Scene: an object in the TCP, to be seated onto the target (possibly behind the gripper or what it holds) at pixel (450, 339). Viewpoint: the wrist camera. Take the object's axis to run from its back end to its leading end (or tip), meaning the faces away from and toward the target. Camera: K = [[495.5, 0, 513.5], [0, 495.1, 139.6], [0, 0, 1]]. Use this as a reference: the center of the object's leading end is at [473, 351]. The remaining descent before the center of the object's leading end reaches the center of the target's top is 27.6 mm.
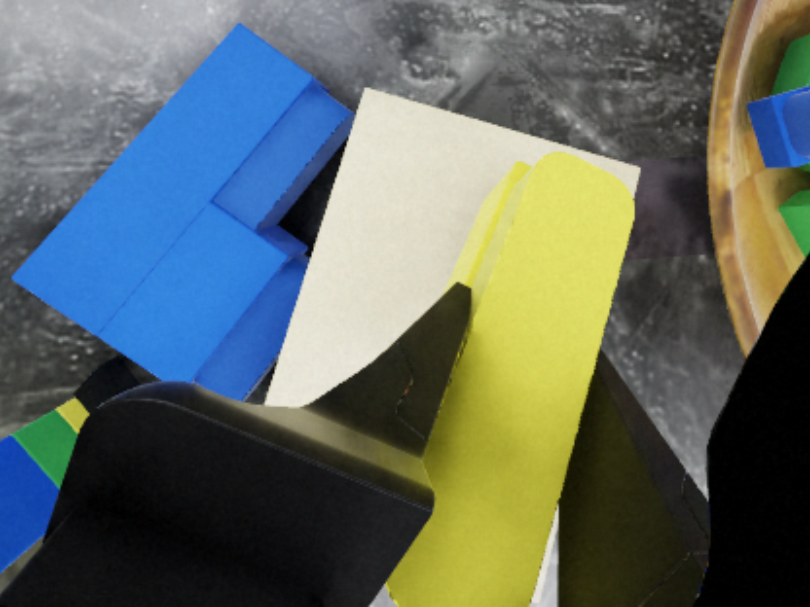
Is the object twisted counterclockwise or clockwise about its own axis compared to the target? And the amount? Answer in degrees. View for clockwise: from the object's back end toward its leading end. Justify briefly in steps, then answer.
Across its leading end, its midline runs from [402, 535] to [525, 215]
Matched to the target, that would run from [433, 543] to [503, 207]
So it's rolled about 10° clockwise
Final answer: 10° clockwise
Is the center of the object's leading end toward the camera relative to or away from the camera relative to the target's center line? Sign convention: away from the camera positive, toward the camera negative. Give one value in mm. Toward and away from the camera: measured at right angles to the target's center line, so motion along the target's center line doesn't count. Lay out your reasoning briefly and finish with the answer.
Leading end at [473, 351], target at [450, 339]
Gap along the axis ≈ 27.6 mm
Pushed straight on, it lands at [468, 326]
Its miss has a component of 9.3 px toward the camera
Scale that way ≈ 2.82 px/mm
Offset = 9.3 / 2.82 = 3.3 mm
Final answer: -3.3
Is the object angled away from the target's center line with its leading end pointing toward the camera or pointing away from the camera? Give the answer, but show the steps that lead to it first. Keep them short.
Leading end at [473, 351]
50 mm back along its center line: [522, 348]
If it were straight, that would be at [488, 430]
The difference has a component of 68.1 px toward the camera
At about 4.79 px/mm, that's 68.1 / 4.79 = 14.2 mm
Its back end leans asin(14.2 / 50) = 16° that way, so its leading end points away from the camera
Final answer: Away
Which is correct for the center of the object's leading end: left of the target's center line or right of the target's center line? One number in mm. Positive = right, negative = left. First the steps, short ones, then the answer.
Leading end at [473, 351], target at [450, 339]
Gap along the axis ≈ 27.6 mm
Pushed straight on, it lands at [468, 326]
Its miss has a component of 19.8 px right
Scale that way ≈ 2.79 px/mm
Offset = 19.8 / 2.79 = 7.1 mm
Final answer: 7.1
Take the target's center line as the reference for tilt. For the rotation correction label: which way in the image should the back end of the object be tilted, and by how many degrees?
Left, 11°
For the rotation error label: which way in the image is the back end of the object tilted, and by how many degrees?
Right, 11°
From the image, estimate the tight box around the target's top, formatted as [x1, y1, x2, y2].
[217, 85, 643, 604]
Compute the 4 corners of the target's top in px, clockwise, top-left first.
[363, 85], [643, 166], [540, 604], [217, 548]
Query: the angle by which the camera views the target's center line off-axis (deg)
17
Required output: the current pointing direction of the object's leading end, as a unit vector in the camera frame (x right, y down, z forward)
[-0.29, 0.39, 0.87]
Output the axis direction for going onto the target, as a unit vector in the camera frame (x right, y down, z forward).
[-0.14, 0.09, 0.99]
